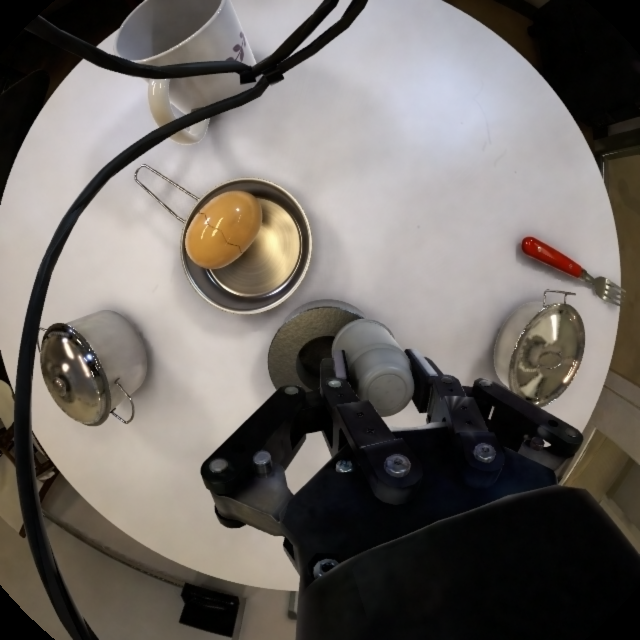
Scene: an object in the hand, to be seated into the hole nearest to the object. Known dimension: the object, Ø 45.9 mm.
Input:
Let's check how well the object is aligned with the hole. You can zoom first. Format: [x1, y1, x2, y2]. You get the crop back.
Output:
[240, 250, 490, 500]
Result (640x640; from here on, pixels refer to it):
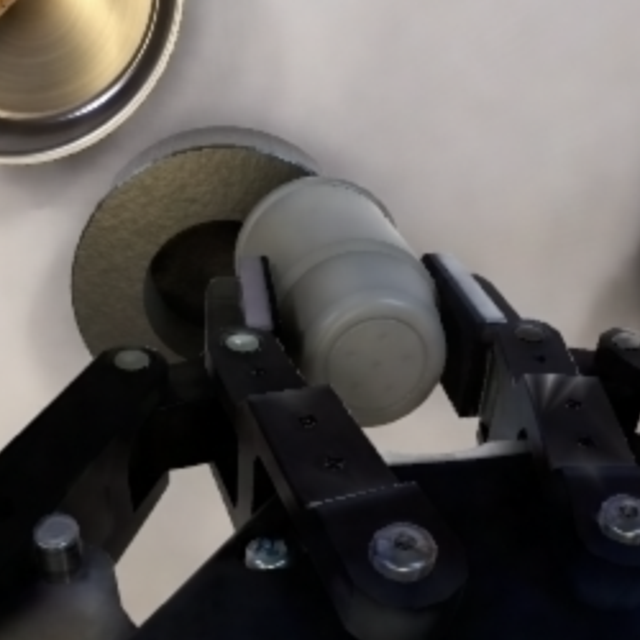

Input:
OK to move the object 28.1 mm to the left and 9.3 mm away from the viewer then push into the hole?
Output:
No. Tilt the object's rear end 2.1° to the left and 3.4° away from the viewer, pivoting on its leading end. Then make that move, and push it straight in.
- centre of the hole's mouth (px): (223, 296)
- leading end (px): (317, 256)
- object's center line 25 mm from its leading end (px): (333, 285)
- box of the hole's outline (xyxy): [142, 219, 304, 367]
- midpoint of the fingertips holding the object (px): (340, 291)
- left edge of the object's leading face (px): (235, 272)
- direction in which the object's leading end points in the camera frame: [-0.01, -0.18, 0.98]
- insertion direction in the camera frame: [0.02, -0.25, 0.97]
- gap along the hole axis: 5.6 mm
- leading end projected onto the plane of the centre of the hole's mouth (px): (314, 249)
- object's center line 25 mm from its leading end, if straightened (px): (330, 291)
